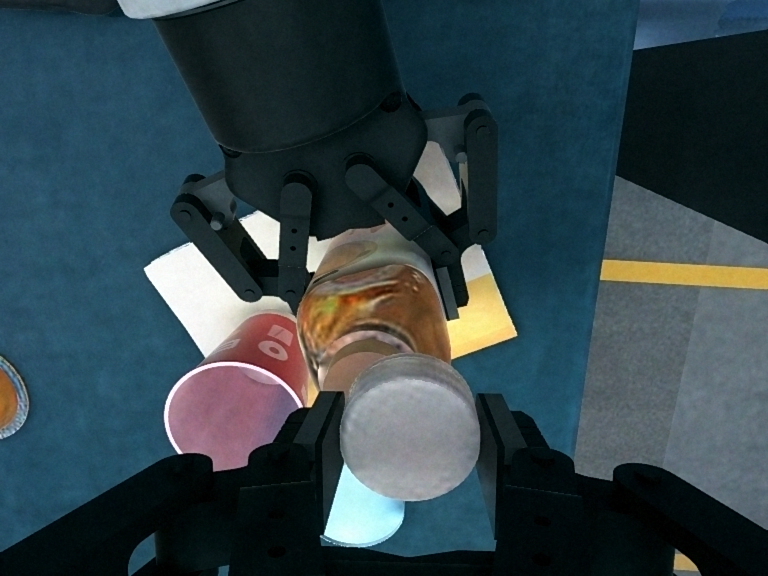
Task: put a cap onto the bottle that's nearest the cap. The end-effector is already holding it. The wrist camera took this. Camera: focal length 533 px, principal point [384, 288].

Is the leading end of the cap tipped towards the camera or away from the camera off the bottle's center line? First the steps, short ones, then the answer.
If it were straight, the cap would be seen about 34° from end-on
It's seen about 30° from end-on
Its tail end leans 34 - 30 = 4° towards the camera, so its leading end points away from the camera
Answer: Away

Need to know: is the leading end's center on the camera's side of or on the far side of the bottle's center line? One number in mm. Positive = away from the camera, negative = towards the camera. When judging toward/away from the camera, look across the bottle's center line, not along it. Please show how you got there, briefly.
Leading end at [409, 411], bottle at [367, 393]
Gap along the axis ≈ 24.5 mm
Pushed straight on, it lands at [410, 370]
Its miss has a component of 26.4 px towards the camera
Scale that way ≈ 2.51 px/mm
Offset = 26.4 / 2.51 = 10.5 mm
Answer: -10.5

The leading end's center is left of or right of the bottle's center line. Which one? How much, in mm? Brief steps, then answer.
Leading end at [409, 411], bottle at [367, 393]
Gap along the axis ≈ 24.5 mm
Pushed straight on, it lands at [410, 370]
Its miss has a component of 40.3 px right
Scale that way ≈ 2.88 px/mm
Offset = 40.3 / 2.88 = 14.0 mm
Answer: 14.0 mm right

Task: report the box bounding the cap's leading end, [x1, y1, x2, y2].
[345, 352, 474, 466]

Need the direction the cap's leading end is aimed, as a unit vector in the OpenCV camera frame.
[0.05, -0.29, 0.96]

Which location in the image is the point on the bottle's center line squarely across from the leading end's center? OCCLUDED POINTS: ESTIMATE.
[361, 436]

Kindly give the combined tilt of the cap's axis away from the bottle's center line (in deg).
4

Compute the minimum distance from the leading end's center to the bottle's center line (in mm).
17.5
